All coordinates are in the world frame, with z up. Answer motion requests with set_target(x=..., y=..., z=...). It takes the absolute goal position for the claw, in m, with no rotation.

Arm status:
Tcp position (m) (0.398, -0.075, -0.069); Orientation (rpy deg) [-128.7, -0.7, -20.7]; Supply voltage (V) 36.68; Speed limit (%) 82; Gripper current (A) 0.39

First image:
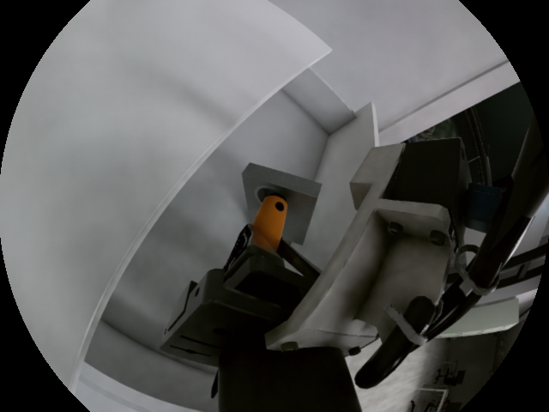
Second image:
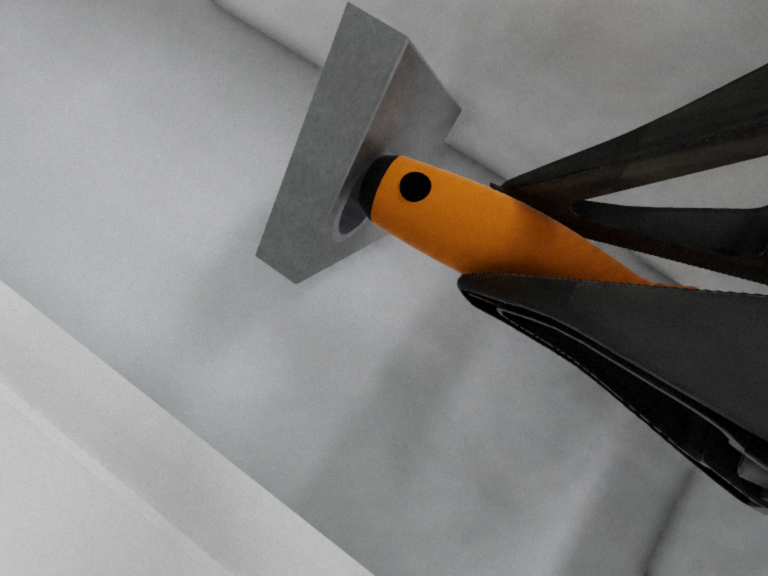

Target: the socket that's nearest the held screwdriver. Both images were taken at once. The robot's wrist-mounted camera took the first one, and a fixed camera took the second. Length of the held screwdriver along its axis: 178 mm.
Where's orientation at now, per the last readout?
[-128.7, -0.7, -20.7]
